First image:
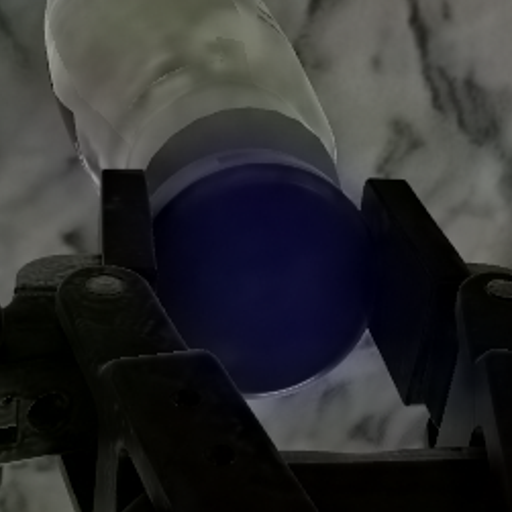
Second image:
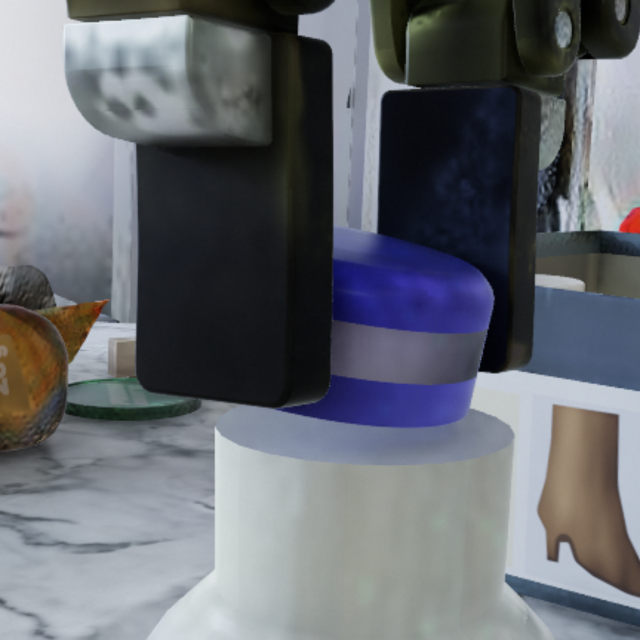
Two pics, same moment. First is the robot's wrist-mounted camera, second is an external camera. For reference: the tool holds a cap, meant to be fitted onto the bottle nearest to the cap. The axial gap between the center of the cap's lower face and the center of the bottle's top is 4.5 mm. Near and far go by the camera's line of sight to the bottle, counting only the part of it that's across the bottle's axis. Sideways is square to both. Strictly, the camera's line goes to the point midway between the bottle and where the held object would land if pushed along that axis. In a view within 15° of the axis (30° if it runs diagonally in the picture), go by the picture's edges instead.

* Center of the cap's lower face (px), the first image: (244, 259)
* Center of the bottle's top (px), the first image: (240, 207)
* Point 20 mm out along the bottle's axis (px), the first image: (265, 254)
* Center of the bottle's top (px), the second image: (366, 425)
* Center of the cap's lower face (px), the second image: (314, 379)
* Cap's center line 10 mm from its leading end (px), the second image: (329, 301)
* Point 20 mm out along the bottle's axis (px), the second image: (374, 260)
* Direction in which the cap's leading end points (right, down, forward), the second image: [-0.20, 0.97, 0.17]
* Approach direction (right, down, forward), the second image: [-0.05, 0.99, 0.15]
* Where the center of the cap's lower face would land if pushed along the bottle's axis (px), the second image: (313, 415)
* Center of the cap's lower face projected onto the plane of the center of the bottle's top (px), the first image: (239, 248)

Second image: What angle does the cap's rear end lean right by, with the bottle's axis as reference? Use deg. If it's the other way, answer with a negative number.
8

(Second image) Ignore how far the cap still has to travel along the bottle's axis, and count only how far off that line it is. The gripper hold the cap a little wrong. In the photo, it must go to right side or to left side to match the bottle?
Right side

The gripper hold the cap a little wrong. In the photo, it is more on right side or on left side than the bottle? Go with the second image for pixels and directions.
Left side

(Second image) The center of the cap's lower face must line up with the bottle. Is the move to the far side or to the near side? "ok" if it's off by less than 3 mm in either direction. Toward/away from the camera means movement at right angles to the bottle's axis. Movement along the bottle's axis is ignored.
Near side

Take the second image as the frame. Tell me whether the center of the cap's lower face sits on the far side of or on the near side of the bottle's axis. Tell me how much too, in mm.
4 mm to the far side

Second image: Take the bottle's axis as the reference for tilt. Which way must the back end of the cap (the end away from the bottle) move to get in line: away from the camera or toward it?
Away from the camera

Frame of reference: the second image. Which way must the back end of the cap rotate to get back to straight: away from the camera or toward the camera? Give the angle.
Away from the camera, 2°
